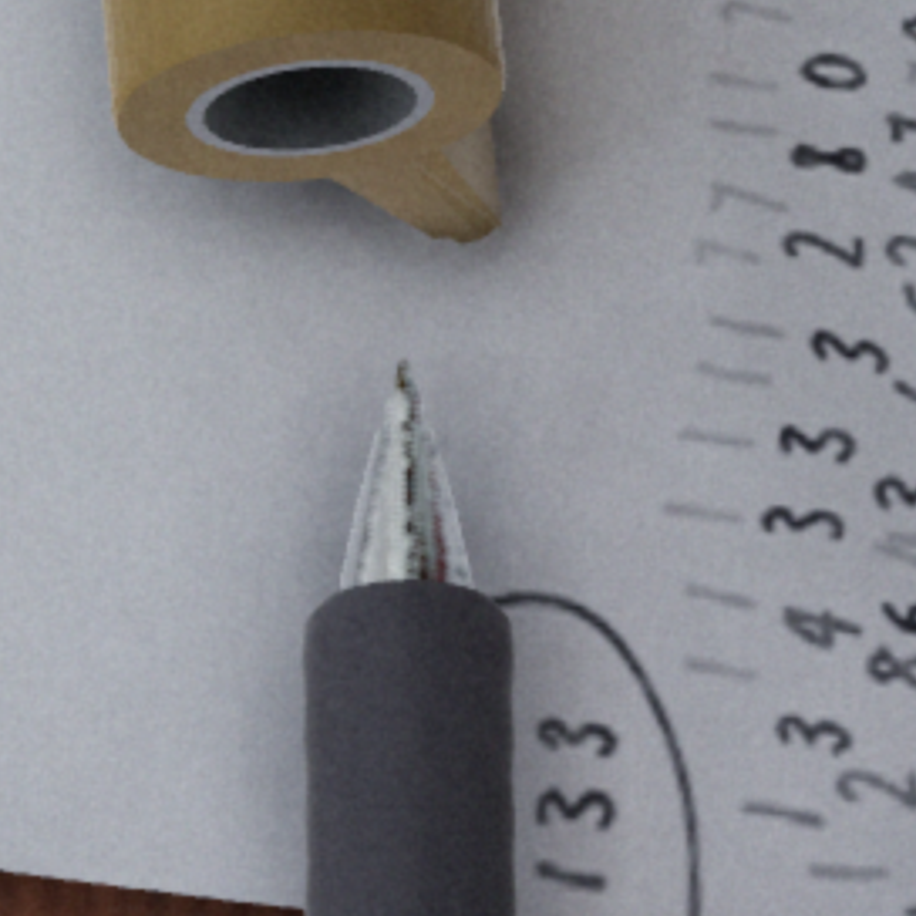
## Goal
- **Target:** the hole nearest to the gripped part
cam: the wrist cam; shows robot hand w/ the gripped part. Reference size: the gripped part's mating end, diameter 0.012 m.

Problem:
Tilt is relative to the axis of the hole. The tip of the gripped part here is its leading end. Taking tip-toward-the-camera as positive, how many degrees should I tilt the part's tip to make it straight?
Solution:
8.1 degrees
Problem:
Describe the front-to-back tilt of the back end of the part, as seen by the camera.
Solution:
Leaning toward the camera
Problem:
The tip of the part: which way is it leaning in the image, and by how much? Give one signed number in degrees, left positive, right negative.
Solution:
-5.1°
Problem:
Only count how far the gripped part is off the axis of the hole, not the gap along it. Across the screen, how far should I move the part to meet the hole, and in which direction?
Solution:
3.9 mm to the left
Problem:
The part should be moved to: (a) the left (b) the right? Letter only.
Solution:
a
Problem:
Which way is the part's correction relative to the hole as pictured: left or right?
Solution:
Left
